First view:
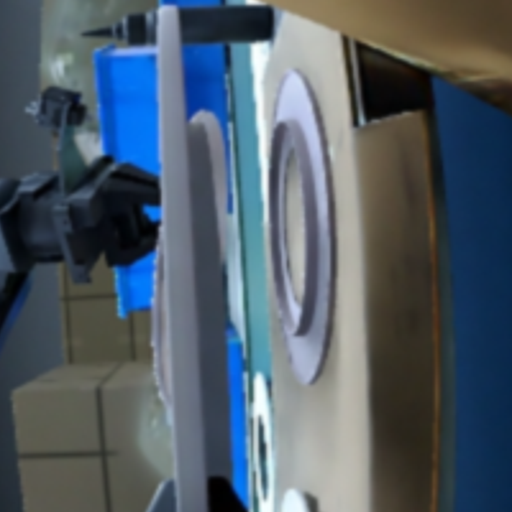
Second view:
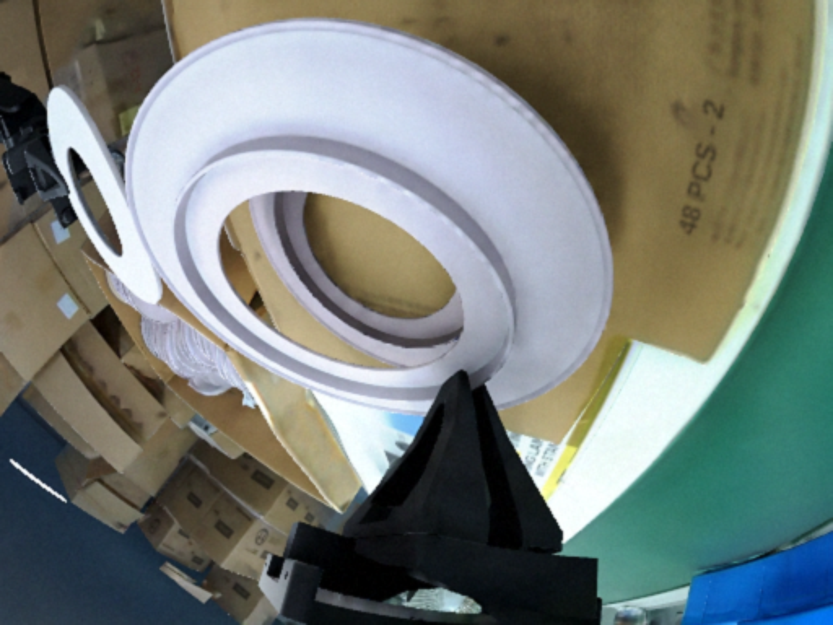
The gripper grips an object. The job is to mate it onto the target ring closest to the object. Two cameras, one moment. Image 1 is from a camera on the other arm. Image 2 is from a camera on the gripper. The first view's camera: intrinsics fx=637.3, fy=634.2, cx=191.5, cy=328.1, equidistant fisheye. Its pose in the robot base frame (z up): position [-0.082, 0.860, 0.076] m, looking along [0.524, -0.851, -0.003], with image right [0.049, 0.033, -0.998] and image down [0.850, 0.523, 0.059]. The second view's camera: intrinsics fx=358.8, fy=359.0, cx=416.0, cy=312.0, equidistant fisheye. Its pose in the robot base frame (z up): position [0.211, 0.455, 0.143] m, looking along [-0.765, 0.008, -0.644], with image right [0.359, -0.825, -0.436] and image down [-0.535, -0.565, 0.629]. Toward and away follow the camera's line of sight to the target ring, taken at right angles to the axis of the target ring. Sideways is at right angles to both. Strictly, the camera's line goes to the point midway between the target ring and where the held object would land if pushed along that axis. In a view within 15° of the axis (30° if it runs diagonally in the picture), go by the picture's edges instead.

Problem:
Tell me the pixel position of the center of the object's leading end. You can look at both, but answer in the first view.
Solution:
(200, 262)

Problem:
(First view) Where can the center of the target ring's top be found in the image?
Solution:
(283, 227)

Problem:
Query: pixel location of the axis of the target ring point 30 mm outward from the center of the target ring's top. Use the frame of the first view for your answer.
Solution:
(236, 229)

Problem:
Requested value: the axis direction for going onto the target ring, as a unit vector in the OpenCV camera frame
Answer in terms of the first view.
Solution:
[1.00, -0.06, 0.00]

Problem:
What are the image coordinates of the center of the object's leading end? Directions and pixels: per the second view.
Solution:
(332, 298)

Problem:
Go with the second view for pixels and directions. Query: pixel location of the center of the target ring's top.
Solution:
(365, 256)

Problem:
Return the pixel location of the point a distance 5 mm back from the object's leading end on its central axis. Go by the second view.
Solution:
(327, 308)

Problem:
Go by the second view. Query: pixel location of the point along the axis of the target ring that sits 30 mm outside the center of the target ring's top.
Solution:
(333, 289)

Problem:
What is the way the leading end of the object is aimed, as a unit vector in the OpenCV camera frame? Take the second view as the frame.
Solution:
[0.23, -0.78, 0.59]

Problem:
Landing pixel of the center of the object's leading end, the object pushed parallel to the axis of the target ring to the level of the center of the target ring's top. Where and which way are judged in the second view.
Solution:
(397, 232)

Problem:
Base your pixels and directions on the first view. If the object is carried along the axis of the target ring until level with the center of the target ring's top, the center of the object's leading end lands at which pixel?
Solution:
(280, 258)

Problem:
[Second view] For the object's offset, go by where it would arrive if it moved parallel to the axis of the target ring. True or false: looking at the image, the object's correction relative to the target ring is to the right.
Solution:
False

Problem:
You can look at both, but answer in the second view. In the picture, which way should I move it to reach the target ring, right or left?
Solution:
left

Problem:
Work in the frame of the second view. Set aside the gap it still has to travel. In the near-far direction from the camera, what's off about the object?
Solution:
It's too near the camera.

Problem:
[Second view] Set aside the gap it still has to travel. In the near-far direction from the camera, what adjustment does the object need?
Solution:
Move it farther from the camera.

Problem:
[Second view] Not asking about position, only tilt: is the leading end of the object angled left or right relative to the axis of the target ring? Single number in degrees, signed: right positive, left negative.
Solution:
-15

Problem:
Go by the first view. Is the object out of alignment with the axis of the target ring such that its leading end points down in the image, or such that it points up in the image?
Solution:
down

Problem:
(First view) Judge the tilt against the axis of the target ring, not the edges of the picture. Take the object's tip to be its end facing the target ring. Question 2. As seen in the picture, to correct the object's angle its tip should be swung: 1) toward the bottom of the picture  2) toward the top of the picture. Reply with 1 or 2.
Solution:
2
